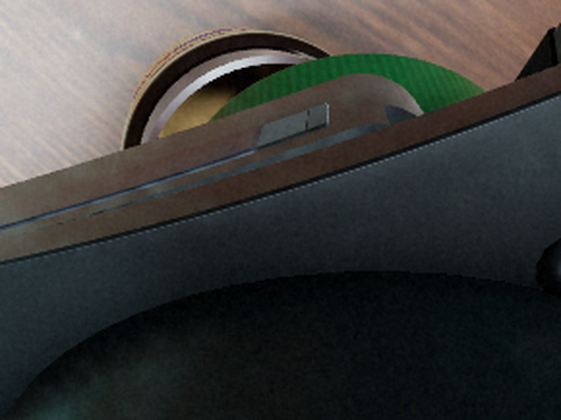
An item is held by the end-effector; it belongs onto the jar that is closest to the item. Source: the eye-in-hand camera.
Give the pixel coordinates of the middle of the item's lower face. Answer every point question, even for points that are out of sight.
x=358, y=218
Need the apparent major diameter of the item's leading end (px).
360 px
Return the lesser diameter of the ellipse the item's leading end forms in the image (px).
286 px
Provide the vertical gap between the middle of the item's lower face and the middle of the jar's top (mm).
23.2 mm
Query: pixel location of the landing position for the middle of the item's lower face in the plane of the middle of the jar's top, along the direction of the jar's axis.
x=326, y=189
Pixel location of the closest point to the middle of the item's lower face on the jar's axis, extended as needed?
x=301, y=222
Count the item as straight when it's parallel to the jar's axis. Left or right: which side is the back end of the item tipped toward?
Left
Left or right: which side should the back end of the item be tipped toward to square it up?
Right
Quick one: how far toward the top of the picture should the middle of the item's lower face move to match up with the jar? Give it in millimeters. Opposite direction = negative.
0.0
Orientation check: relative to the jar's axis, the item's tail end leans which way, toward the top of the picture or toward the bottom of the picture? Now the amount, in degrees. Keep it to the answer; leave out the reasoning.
Down, 19.7°
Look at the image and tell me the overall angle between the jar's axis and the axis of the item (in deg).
22.1°
